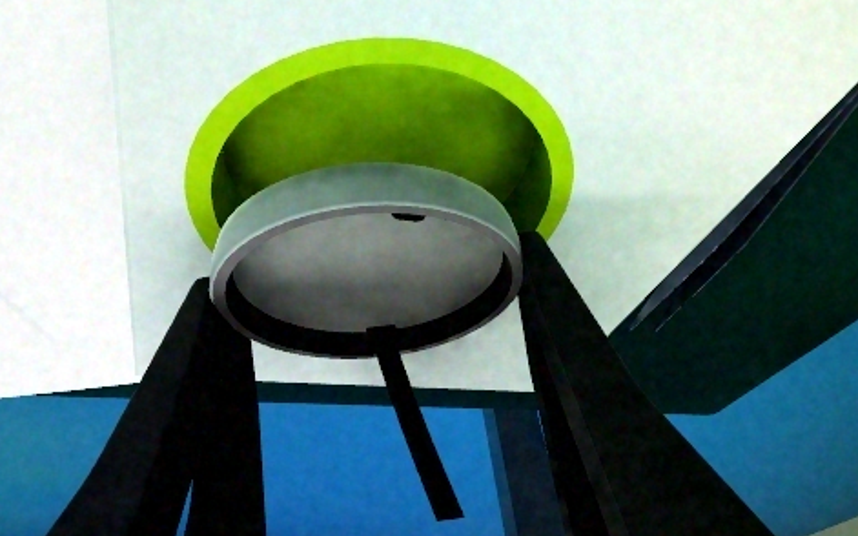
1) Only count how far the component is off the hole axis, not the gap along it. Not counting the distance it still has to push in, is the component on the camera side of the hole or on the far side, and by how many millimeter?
On the far side, 5 mm.

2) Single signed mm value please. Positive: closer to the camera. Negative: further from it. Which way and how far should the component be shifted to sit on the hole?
5

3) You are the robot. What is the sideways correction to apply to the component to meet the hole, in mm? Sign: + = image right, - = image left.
+3 mm

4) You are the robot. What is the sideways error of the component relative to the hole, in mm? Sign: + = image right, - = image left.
-3 mm

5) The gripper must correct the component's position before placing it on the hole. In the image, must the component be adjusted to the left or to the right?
To the right

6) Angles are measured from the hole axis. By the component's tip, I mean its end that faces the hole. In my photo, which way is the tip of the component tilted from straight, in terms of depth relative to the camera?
Toward the camera
